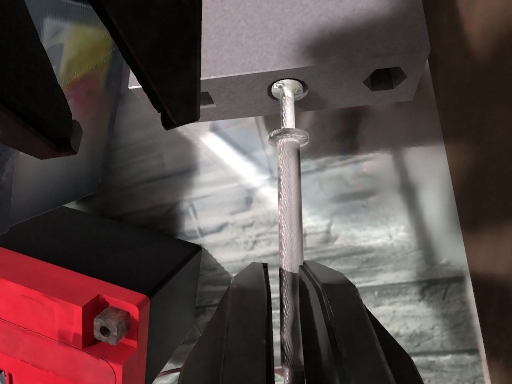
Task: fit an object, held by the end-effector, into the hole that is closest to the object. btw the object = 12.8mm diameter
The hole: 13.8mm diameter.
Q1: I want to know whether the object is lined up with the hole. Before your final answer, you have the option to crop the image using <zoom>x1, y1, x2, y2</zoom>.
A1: <zoom>200, 20, 430, 250</zoom>
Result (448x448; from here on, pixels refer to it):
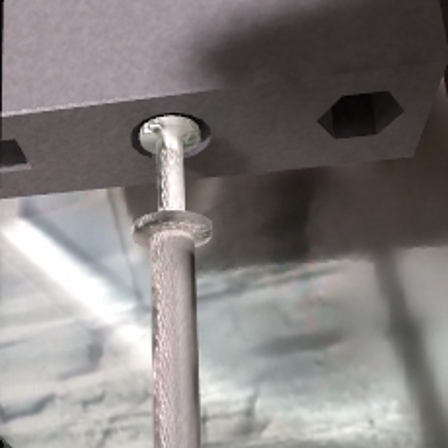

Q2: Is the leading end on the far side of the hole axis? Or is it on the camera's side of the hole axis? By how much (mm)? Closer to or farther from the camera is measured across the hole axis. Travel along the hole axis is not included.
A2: camera's side, 3 mm

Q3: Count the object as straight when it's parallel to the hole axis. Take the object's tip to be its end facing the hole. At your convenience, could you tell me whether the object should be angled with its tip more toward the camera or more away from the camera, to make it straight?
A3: Away

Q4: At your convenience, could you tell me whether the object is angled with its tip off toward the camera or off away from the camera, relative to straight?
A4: Toward

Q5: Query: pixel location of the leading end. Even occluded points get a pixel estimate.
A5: (169, 132)

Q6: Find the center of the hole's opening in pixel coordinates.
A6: (170, 137)

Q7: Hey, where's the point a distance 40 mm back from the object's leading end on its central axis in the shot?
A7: (174, 365)

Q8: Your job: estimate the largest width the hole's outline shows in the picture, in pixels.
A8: 81 px

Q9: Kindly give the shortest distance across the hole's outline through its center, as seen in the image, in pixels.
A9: 47 px

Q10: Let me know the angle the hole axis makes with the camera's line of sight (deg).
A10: 55.9°

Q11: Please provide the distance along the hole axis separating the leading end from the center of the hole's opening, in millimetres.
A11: 1 mm

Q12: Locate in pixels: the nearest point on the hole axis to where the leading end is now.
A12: (170, 143)

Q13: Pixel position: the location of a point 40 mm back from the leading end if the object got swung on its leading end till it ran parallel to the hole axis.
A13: (176, 361)

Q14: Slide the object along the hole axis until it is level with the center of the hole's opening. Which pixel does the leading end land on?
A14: (169, 126)
